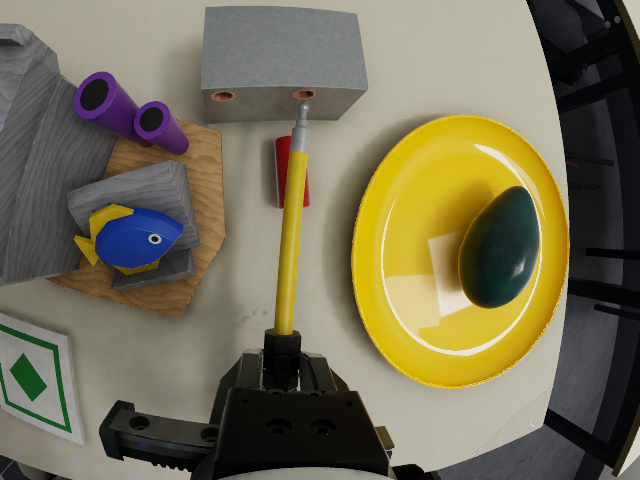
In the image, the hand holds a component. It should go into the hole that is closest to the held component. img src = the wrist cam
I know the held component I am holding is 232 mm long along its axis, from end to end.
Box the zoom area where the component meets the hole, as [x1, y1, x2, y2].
[250, 70, 350, 170]
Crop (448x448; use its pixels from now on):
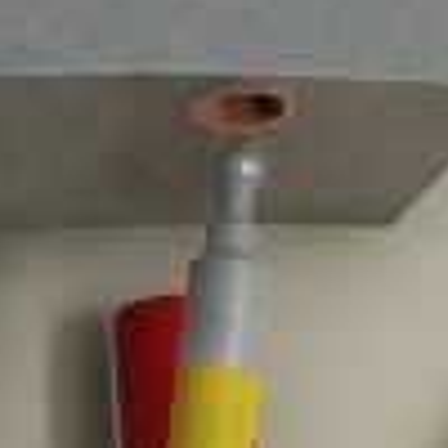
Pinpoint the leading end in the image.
[243, 135]
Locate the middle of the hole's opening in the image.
[242, 110]
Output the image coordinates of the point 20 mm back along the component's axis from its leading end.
[226, 291]
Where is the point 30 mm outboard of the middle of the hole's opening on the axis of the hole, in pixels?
[261, 349]
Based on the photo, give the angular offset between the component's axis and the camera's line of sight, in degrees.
63.5
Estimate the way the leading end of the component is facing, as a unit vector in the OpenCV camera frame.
[0.09, -1.00, 0.03]
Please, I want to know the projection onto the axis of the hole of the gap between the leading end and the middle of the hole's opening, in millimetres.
3.5
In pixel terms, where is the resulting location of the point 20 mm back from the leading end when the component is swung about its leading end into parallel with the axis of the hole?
[256, 294]
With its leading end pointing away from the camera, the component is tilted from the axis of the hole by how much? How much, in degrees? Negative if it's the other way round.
+4.2
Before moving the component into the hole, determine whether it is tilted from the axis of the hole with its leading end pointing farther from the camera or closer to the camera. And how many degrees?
4.2 deg farther
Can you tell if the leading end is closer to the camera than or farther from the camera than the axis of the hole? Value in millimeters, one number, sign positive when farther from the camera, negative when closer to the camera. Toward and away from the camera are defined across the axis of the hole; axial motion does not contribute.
-0.3
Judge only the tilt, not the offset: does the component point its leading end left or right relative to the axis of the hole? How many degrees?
9.6 deg right
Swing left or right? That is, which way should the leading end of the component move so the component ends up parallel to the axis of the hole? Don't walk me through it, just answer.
Left
